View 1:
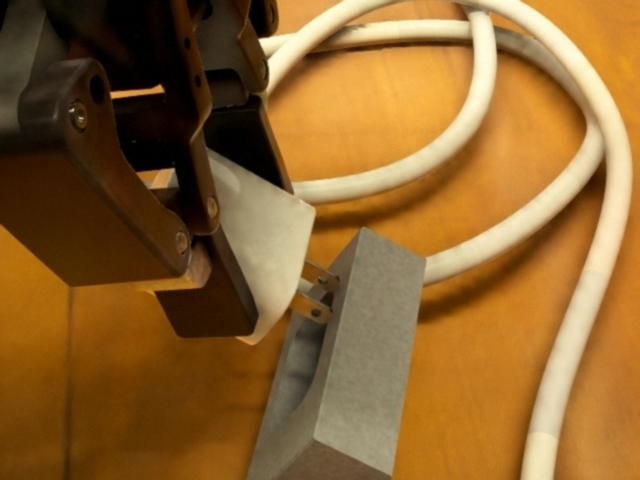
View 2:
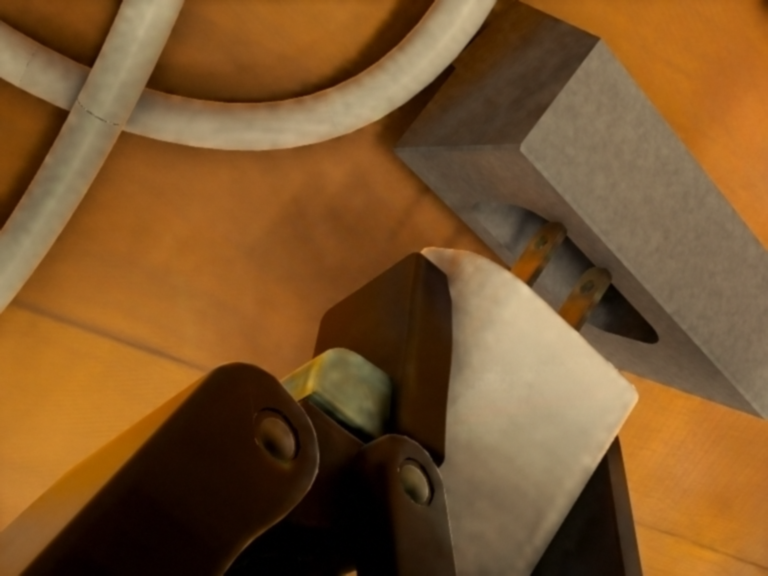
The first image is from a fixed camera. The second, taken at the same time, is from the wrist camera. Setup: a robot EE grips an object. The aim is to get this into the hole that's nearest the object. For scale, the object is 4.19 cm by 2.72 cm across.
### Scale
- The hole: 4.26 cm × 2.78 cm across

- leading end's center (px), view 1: (333, 302)
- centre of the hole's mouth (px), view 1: (301, 359)
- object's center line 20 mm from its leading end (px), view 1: (272, 268)
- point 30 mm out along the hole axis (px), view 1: (207, 312)
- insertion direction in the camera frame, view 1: [0.87, 0.45, 0.21]
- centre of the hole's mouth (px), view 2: (564, 274)
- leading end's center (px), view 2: (580, 247)
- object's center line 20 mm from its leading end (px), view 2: (517, 341)
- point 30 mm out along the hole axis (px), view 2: (474, 398)
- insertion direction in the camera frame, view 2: [0.60, -0.78, 0.16]
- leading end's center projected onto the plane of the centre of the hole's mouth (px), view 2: (581, 246)
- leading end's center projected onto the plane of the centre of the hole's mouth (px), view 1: (334, 302)
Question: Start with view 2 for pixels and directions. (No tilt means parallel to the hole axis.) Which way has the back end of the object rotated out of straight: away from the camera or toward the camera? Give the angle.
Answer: Toward the camera, 2°
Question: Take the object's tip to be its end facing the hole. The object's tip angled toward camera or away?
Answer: away
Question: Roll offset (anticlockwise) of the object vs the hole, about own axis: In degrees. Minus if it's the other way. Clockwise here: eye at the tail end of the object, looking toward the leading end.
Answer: 1
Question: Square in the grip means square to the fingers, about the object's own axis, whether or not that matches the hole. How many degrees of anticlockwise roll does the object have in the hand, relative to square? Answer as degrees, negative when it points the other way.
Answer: 2
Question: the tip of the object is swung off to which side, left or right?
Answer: left
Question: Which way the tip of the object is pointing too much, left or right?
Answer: It points too much to the left.
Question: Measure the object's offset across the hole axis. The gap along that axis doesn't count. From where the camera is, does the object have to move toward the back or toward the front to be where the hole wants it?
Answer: back
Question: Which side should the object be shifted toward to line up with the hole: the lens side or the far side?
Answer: the far side
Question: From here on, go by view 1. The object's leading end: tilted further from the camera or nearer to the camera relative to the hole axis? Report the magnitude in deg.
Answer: 3° further
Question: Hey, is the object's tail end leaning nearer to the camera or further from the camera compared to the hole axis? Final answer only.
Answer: nearer
